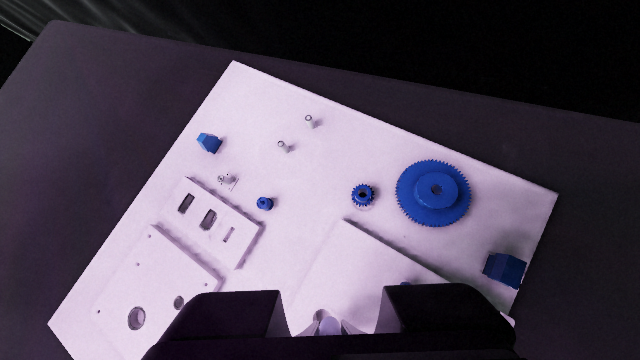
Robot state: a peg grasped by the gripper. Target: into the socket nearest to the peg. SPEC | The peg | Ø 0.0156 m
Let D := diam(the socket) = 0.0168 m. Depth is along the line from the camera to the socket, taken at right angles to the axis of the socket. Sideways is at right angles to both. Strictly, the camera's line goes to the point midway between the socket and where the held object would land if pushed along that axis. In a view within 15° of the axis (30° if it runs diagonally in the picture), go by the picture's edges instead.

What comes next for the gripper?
Swing the peg's rear end 5° left and 11° away from the camera, pivoting on its leading end. Shift the peg 7.3 mm left and 7.2 mm away from the camera. Then guide it straight in.
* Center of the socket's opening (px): (322, 320)
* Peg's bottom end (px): (329, 328)
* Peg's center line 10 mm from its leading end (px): (330, 332)
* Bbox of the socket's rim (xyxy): [312, 309, 332, 331]
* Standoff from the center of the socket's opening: 24.2 mm
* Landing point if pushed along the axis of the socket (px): (333, 316)
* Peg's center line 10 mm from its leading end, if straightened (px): (327, 334)
